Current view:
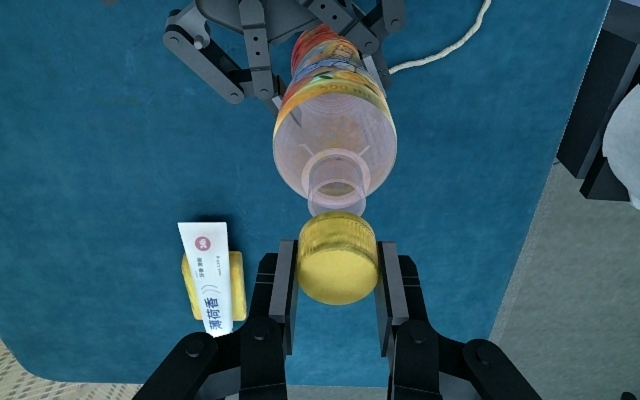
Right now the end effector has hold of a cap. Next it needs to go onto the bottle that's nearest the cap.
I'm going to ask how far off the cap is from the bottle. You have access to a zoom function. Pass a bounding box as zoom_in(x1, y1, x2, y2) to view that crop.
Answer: zoom_in(260, 150, 410, 300)
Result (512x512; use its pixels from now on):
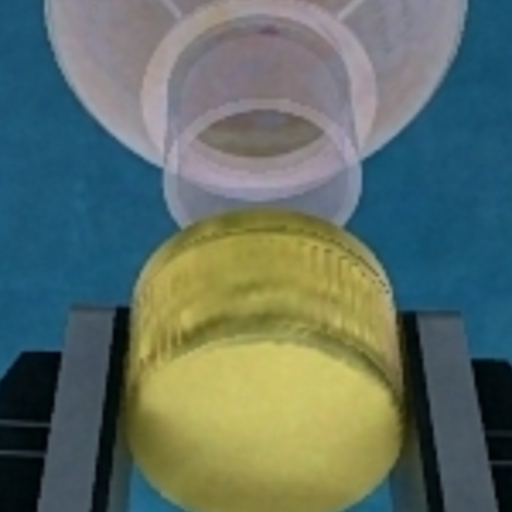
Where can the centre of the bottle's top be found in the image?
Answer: (262, 183)
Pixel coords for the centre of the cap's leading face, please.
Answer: (262, 315)
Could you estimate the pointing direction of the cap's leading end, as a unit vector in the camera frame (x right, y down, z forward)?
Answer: [0.02, -0.55, 0.83]
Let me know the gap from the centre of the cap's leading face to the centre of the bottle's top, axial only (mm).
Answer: 20.9 mm
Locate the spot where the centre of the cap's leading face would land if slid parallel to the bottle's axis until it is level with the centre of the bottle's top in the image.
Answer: (260, 210)
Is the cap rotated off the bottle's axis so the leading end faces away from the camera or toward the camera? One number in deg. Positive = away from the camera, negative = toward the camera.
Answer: 1
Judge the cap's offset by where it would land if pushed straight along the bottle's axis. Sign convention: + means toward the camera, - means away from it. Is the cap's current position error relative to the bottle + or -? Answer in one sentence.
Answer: The error is -.
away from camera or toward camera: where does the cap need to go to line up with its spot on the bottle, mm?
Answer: toward camera, 4.3 mm
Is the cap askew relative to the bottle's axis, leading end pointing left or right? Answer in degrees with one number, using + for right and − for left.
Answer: 0
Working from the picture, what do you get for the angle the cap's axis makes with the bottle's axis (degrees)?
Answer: 1 degree
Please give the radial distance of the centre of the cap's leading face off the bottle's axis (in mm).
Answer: 4.3 mm
